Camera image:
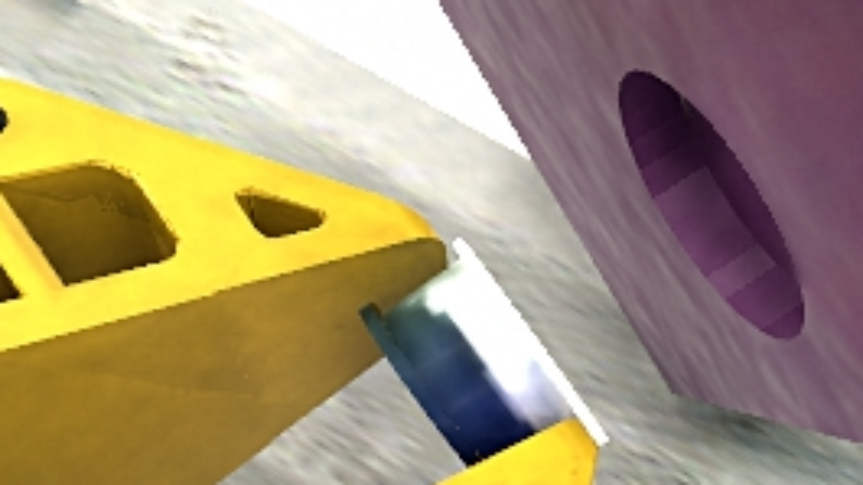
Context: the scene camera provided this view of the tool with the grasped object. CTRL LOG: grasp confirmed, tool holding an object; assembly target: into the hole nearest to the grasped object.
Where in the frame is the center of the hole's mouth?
(708, 209)

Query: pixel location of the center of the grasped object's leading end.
(535, 339)

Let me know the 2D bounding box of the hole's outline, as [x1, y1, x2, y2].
[619, 70, 804, 340]

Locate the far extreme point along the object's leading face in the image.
(533, 339)

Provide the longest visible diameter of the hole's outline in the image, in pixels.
313

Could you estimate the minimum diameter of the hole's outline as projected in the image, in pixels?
95

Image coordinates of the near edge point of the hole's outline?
(752, 180)

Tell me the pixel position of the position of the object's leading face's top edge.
(460, 237)

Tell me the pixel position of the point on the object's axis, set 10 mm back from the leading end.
(442, 406)

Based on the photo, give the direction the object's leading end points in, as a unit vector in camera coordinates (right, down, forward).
[0.80, -0.59, 0.08]

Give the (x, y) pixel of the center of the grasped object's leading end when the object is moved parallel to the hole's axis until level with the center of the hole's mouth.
(708, 227)

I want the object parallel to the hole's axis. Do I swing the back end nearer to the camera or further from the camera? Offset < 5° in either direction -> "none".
Nearer

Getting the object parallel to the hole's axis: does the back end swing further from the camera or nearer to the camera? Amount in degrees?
9° nearer

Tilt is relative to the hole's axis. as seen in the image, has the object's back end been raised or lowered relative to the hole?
it's been lowered.

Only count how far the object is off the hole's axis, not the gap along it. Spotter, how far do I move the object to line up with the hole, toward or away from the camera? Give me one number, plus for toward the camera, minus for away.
+3.2 mm
